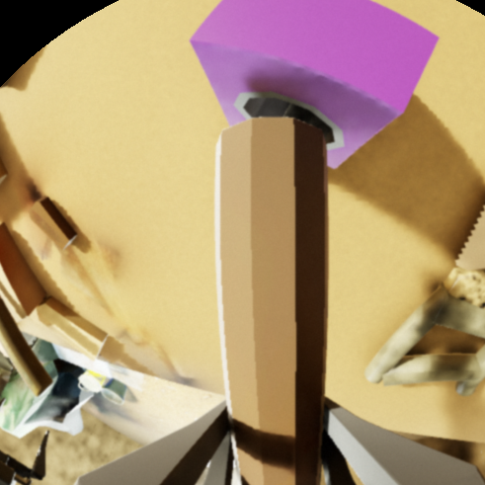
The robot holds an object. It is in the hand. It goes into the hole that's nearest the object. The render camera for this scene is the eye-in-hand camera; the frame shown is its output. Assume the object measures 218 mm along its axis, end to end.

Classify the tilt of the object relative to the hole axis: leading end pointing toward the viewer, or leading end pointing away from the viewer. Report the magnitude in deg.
away, 12 degrees
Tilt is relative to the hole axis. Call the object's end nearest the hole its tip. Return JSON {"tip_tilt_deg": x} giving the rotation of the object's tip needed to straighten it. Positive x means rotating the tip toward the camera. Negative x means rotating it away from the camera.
{"tip_tilt_deg": 12}
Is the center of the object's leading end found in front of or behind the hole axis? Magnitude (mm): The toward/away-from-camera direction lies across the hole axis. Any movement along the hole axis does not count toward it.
in front, 14 mm
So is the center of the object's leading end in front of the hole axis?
yes
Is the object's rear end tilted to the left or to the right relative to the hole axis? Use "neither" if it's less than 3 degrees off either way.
right
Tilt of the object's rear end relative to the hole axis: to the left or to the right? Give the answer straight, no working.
right
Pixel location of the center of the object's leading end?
[271, 141]
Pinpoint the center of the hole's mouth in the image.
[288, 122]
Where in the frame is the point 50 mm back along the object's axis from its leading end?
[272, 287]
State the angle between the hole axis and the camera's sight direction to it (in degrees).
68 degrees
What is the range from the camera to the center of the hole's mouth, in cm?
11.5 cm
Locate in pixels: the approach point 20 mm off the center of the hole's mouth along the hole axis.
[267, 164]
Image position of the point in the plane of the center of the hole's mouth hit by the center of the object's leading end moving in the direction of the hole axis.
[289, 107]
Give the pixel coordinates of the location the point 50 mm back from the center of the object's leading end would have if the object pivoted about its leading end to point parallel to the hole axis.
[214, 275]
